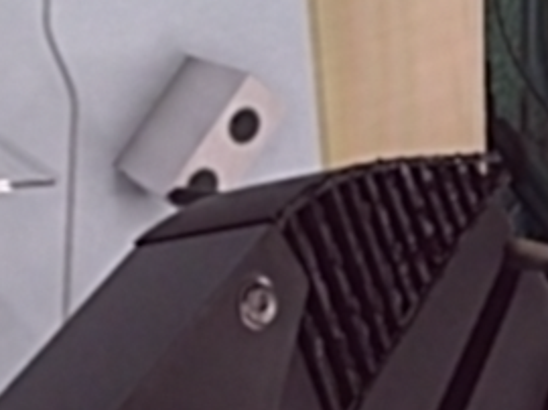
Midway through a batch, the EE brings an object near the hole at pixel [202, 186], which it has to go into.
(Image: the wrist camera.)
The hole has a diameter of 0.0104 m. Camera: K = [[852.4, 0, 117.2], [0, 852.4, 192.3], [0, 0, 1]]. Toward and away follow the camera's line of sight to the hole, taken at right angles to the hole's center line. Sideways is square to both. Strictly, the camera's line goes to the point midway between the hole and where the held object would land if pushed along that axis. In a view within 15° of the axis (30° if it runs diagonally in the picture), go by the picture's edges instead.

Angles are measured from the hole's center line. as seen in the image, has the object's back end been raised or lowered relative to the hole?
it's been raised.

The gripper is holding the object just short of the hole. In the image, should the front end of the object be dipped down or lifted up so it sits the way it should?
up

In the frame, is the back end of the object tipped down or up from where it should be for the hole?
up

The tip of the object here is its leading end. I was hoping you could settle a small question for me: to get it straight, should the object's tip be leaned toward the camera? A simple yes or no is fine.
Yes

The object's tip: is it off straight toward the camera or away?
Away, by 11°.

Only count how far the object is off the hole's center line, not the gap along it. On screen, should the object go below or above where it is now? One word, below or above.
above

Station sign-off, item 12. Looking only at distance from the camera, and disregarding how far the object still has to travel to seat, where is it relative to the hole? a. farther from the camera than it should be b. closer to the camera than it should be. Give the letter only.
b
